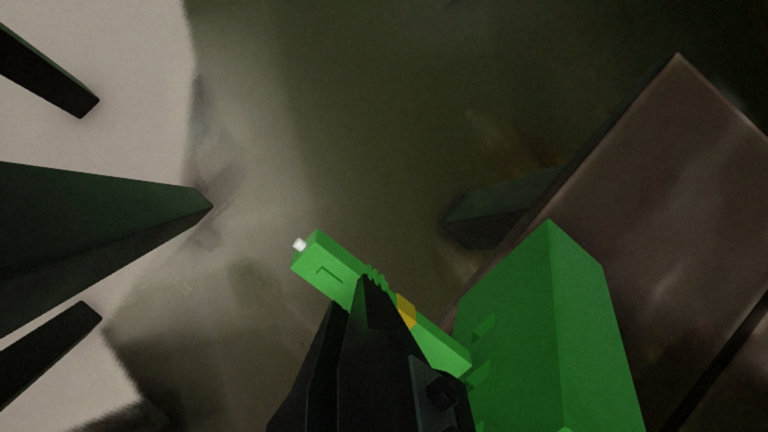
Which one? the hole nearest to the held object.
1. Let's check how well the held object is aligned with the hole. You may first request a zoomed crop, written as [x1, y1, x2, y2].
[380, 270, 520, 410]
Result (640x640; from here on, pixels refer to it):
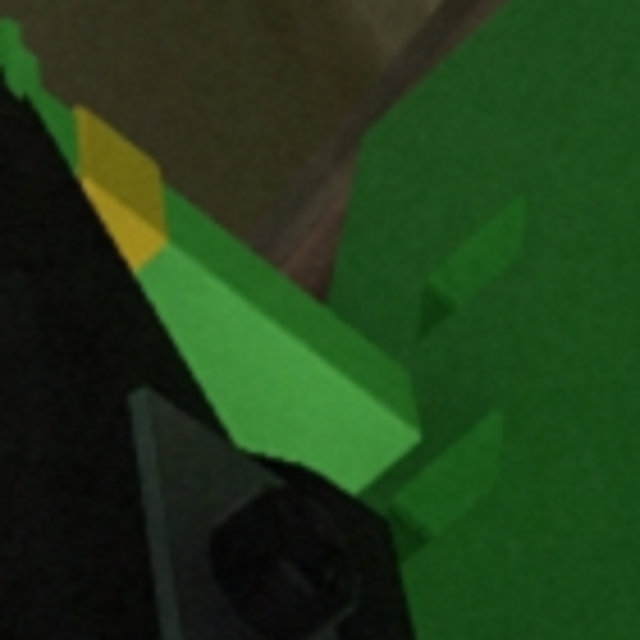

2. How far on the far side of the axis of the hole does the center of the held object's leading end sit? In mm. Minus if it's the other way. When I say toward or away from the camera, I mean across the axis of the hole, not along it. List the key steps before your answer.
Leading end at (372, 444), hole at (441, 492)
Gap along the axis ≈ 3.9 mm
Pushed straight in, it lands at (425, 490)
Its miss has a component of 13.6 px to the far side
Scale that way ≈ 6.48 px/mm
Offset = 13.6 / 6.48 = 2.1 mm
=> 2.1

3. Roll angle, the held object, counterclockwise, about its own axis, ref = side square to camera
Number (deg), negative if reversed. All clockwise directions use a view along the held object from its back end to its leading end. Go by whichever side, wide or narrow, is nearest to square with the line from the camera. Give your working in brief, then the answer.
Across its leading end, its midline runs from (324, 484) to (420, 404)
Square to the camera, that would run from (332, 499) to (411, 389)
So it's rolled about 26° clockwise
=> -26

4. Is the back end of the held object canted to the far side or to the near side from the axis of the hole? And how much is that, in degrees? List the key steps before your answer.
If it were straight, the held object would be seen about 72° from end-on
It's seen about 59° from end-on
Its back end leans 72 - 59 = 13° to the near side, so its leading end points to the far side
=> Near side, 13°
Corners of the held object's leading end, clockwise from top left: (318, 448), (411, 369), (428, 440), (331, 521)
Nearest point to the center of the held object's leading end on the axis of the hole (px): (387, 445)
